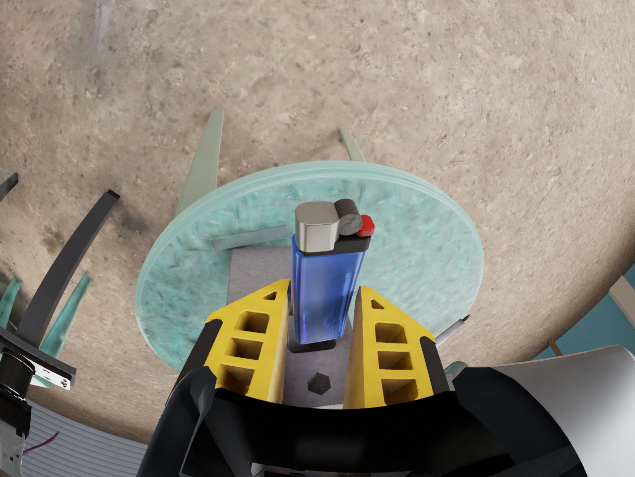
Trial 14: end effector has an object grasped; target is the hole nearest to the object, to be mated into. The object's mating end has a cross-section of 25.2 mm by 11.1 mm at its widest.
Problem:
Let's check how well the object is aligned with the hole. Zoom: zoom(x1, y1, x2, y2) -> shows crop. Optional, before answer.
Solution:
zoom(180, 160, 470, 450)
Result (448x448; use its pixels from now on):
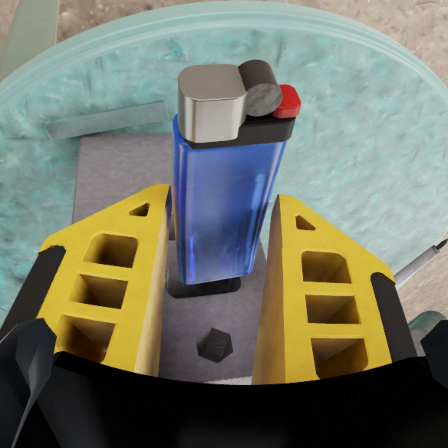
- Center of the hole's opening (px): [203, 280]
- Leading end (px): [214, 267]
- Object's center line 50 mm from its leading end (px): [228, 174]
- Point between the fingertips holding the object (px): [223, 195]
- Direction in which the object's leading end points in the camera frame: [-0.06, 0.71, 0.70]
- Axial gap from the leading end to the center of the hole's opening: 15.1 mm
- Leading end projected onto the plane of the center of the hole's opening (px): [210, 289]
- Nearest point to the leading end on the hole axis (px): [206, 257]

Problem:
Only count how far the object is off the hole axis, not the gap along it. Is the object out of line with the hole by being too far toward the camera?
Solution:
Yes

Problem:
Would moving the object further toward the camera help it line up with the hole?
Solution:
No

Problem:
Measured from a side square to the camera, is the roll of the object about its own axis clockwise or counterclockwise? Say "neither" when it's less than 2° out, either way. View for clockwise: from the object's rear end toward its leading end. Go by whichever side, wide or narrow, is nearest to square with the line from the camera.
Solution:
Counterclockwise

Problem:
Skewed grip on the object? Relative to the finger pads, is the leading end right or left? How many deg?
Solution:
0°

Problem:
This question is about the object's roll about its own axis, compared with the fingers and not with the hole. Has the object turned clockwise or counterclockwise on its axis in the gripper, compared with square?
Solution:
Counterclockwise

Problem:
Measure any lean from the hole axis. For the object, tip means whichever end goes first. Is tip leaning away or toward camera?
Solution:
away

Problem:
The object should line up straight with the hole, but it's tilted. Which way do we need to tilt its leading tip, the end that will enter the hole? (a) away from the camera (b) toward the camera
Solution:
b

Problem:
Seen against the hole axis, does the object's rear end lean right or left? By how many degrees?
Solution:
Left, 1°
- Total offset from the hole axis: 4.6 mm
